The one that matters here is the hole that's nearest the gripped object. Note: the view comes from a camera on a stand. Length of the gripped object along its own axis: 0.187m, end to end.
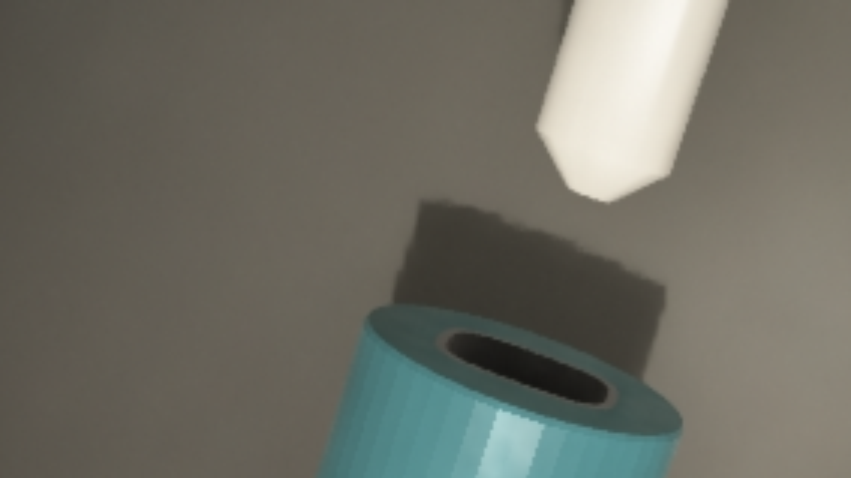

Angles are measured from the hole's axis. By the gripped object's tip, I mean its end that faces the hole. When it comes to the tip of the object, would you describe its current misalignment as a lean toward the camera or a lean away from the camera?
Away
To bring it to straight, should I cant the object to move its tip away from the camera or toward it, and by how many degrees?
Tip toward the camera, 2.7°
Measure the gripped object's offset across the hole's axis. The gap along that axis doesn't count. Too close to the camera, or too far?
Too close.
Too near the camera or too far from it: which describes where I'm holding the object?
Too near the camera.
